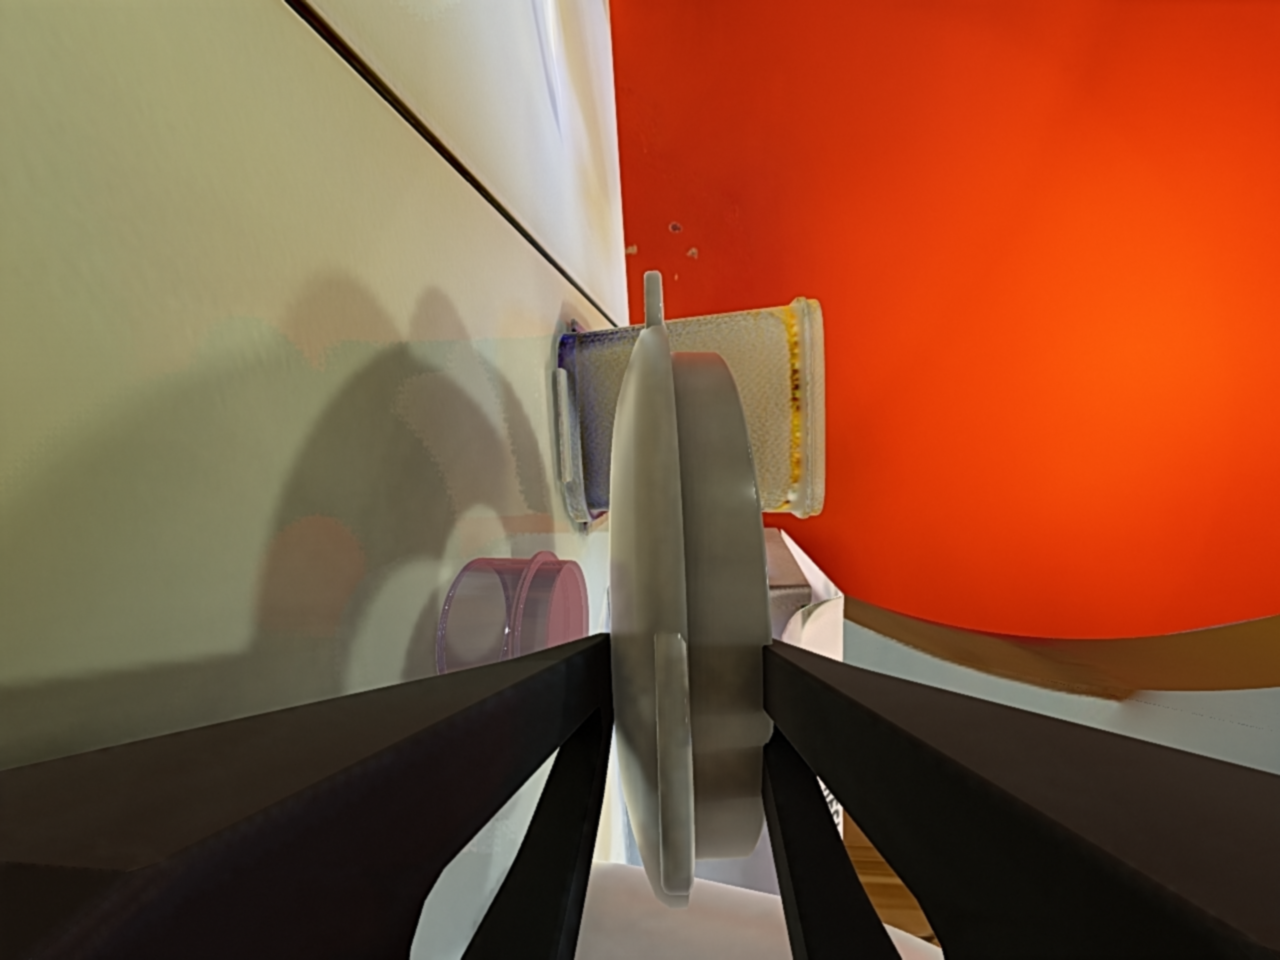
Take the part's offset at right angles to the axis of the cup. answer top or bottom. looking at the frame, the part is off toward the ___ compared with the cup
top
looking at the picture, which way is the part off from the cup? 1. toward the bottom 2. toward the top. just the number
2
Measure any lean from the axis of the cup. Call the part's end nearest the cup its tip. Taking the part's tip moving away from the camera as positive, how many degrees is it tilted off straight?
-7°
